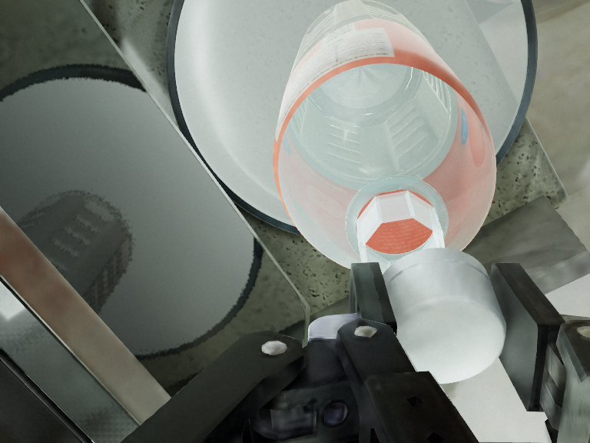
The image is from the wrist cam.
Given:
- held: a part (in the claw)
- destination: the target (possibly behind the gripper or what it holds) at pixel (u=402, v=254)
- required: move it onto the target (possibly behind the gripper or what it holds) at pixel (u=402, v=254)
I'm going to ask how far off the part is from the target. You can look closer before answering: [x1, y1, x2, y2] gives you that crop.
[270, 140, 530, 400]
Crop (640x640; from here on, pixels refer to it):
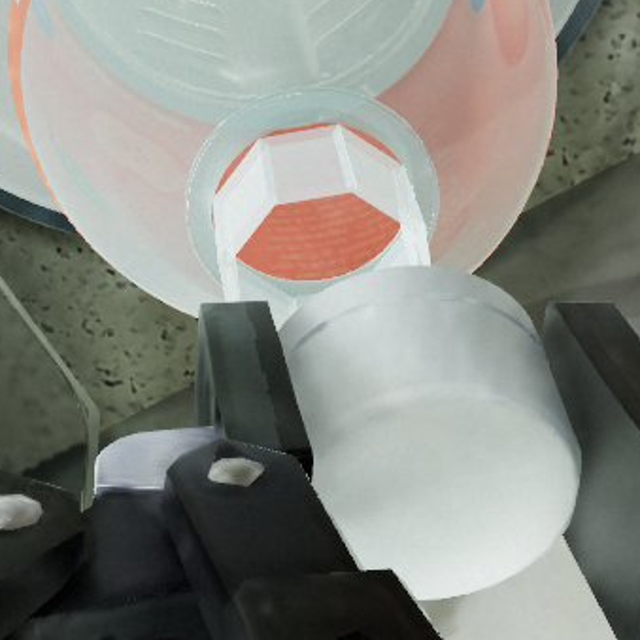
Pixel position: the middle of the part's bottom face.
(399, 375)
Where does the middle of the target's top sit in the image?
(325, 280)
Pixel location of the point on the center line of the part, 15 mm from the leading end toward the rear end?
(425, 469)
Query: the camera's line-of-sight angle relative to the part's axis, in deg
42
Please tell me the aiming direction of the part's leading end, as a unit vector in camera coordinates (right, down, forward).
[0.01, -0.56, 0.83]
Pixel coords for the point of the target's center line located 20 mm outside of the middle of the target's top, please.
(343, 369)
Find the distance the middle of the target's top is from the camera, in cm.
18.0 cm
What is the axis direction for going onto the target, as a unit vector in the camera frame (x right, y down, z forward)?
[0.06, -0.42, 0.91]
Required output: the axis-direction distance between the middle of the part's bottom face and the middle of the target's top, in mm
10.3
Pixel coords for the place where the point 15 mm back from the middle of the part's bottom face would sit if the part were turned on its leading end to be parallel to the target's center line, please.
(419, 451)
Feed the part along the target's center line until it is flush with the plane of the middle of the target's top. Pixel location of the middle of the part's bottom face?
(387, 329)
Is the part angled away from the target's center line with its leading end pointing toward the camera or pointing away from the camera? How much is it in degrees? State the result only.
10° toward
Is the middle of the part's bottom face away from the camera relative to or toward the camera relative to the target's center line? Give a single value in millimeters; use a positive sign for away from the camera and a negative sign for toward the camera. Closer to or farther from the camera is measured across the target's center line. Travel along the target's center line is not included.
8.1
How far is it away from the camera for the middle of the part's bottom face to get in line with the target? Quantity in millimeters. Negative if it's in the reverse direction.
-8.1
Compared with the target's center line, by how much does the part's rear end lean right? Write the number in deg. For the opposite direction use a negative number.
0
